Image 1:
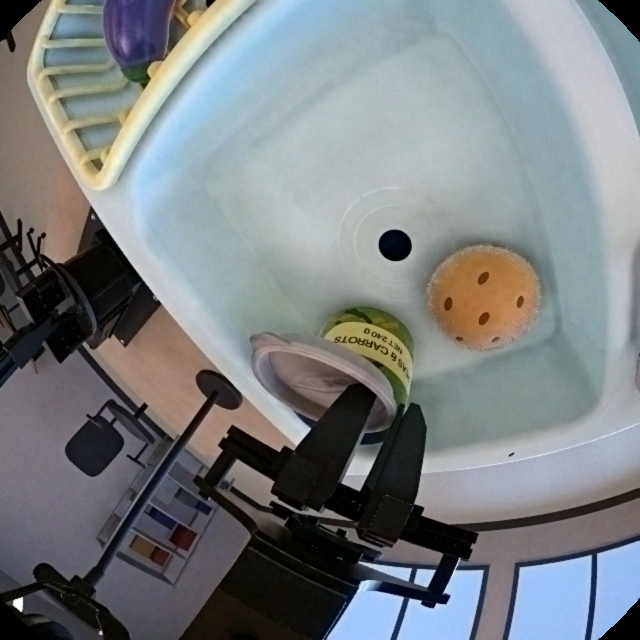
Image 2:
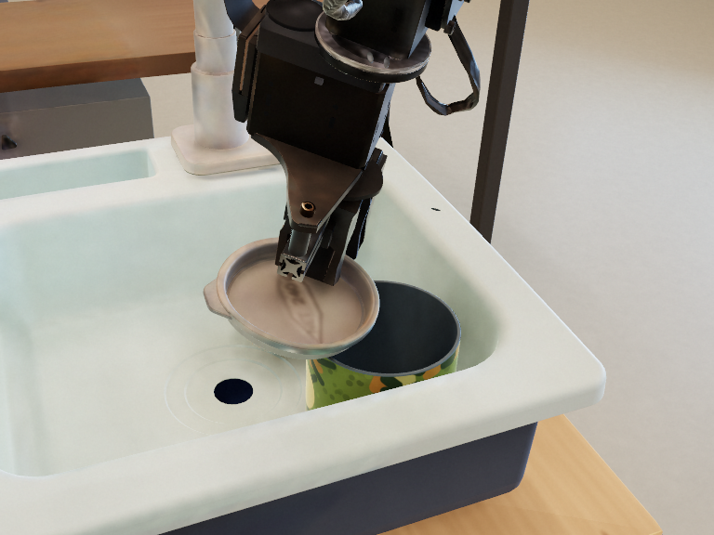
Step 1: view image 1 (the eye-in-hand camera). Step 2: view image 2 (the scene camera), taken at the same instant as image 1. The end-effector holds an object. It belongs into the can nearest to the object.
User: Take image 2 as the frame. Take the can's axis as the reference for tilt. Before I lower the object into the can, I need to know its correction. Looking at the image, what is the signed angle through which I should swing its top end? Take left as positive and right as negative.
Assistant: 11°
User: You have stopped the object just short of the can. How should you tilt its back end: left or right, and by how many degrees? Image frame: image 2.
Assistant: Left, 11°
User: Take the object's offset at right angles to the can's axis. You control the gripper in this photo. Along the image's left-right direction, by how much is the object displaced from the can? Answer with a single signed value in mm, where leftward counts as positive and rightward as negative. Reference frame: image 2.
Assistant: +36 mm
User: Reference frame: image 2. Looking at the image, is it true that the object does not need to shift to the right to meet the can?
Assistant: No
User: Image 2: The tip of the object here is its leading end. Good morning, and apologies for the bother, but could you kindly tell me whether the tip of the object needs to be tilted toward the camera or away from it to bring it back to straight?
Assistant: Toward
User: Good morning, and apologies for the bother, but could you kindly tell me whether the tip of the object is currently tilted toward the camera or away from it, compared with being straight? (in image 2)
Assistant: Away
